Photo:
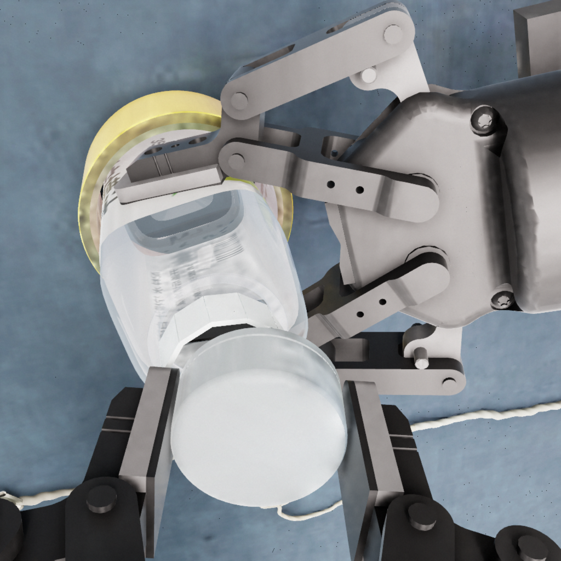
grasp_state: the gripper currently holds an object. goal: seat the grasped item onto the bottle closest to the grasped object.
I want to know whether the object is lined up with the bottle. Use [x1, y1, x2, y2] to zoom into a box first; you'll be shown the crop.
[180, 250, 450, 520]
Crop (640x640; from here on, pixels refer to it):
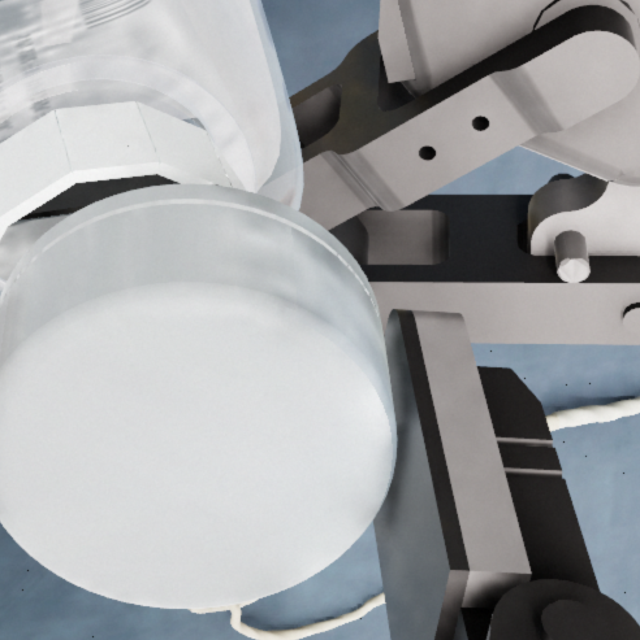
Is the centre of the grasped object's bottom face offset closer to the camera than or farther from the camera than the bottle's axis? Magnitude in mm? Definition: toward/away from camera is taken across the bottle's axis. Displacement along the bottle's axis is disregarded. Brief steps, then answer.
Leading end at (188, 345), bottle at (121, 305)
Gap along the axis ≈ 5.9 mm
Pushed straight on, it lands at (177, 313)
Its miss has a component of 24.8 px farther from the camera
Scale that way ≈ 7.67 px/mm
Offset = 24.8 / 7.67 = 3.2 mm
=> Farther, 3.2 mm
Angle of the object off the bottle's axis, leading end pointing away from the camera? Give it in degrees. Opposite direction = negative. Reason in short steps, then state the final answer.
Leading end at (188, 345)
10 mm back along its center line: (188, 409)
If it were straight, that would be at (207, 402)
The difference has a component of 1.1 px farther from the camera
At about 8.0 px/mm, that's 1.1 / 8.0 = 0.1 mm
Its tail end leans asin(0.1 / 10) = 1° that way, so its leading end points closer to the camera
=> -1
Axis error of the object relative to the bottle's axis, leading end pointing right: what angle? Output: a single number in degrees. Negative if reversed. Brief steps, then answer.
Leading end at (188, 345)
10 mm back along its center line: (188, 409)
If it were straight, that would be at (207, 402)
The difference has a component of 20.8 px left
At about 10.14 px/mm, that's 20.8 / 10.14 = 2.1 mm
Its tail end leans asin(2.1 / 10) = 12° that way, so its leading end points right
=> 12
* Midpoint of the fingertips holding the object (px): (187, 399)
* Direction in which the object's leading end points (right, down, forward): [-0.03, -0.48, 0.88]
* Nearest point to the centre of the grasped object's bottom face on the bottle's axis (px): (130, 337)
